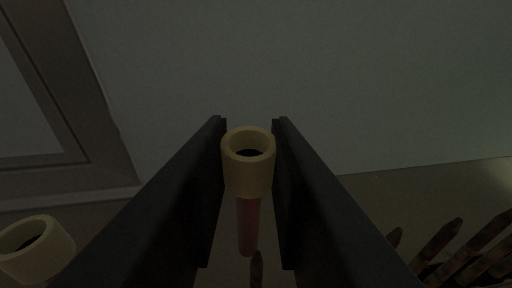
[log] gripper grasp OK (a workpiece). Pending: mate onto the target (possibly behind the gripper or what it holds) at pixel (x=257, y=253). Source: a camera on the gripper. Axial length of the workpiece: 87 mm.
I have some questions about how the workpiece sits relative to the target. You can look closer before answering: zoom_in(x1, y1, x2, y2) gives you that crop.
zoom_in(190, 180, 290, 280)
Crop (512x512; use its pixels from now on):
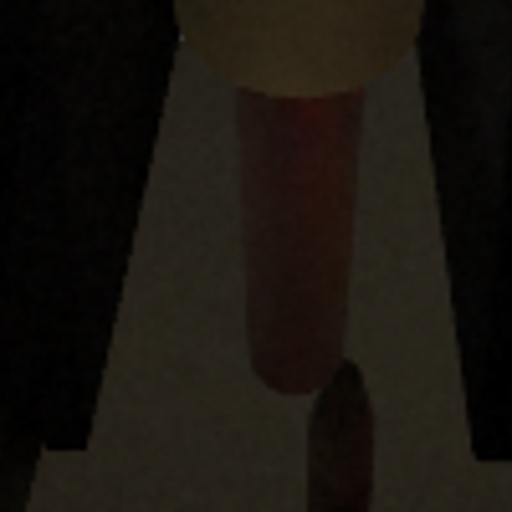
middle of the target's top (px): (344, 375)
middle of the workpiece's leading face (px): (296, 344)
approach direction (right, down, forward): [-0.02, 0.83, 0.56]
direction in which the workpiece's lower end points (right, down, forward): [-0.03, 0.77, 0.63]
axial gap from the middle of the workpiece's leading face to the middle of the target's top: 0.6 mm
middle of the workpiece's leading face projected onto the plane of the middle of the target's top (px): (296, 347)
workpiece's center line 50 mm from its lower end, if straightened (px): (295, 66)
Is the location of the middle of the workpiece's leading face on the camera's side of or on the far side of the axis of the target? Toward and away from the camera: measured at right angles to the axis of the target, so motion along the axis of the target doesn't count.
far side
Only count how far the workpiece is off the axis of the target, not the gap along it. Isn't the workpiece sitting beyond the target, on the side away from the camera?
Yes
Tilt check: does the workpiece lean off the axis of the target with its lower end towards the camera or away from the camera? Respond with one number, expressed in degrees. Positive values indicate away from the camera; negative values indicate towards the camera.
5
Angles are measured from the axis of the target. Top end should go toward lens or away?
away
